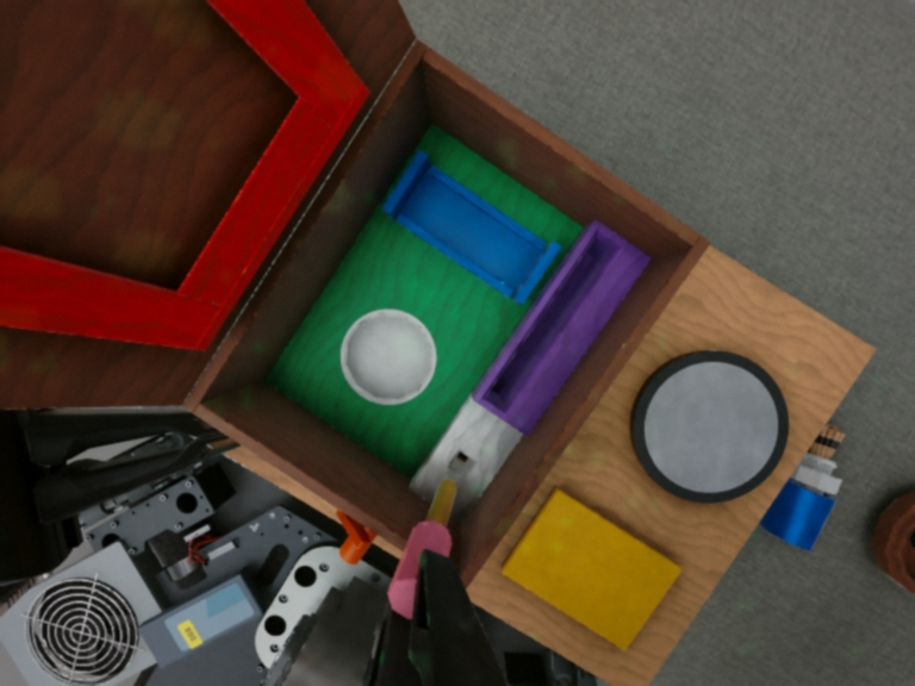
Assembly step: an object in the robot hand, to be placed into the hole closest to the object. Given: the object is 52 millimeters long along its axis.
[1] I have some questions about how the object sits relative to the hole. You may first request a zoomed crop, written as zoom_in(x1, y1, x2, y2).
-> zoom_in(390, 420, 510, 540)
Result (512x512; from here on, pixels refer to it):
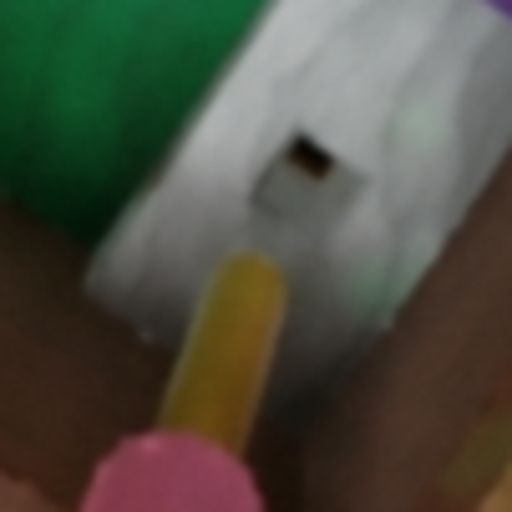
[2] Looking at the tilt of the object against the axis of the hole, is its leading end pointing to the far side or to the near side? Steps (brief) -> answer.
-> If it were straight, the object would be seen about 21° from end-on
It's seen about 32° from end-on
Its tail end leans 32 - 21 = 11° to the far side, so its leading end points to the near side
So: Near side
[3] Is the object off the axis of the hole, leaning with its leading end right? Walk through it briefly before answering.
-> Leading end at [254, 269]
20 mm back along its center line: [205, 420]
If it were straight, that would be at [245, 374]
The difference has a component of 37.6 px left
At about 14.18 px/mm, that's 37.6 / 14.18 = 2.7 mm
Its tail end leans asin(2.7 / 20) = 8° that way, so its leading end points right
So: Yes
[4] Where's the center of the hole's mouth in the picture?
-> [311, 189]
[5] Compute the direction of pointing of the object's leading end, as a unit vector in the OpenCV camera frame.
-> [0.16, -0.24, 0.96]
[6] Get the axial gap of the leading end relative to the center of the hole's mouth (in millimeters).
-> 21.9 mm
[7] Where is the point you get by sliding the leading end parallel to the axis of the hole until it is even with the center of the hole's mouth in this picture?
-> [261, 180]
